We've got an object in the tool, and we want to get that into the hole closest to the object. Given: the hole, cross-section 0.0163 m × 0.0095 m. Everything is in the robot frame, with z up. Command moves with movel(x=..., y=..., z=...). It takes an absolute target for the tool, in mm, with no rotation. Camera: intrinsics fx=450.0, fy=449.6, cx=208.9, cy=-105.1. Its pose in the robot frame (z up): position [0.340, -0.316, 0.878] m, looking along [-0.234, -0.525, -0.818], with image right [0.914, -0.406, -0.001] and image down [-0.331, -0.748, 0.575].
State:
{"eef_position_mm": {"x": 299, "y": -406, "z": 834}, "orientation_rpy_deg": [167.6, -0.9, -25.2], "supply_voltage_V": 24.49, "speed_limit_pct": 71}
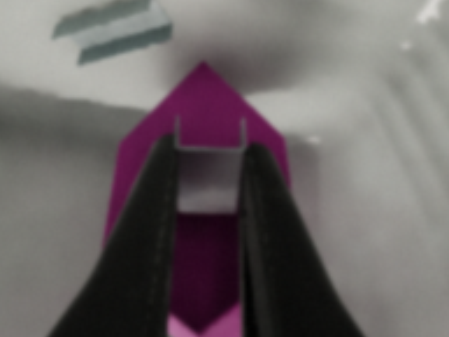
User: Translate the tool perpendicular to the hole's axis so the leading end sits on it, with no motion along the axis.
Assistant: movel(x=297, y=-405, z=831)
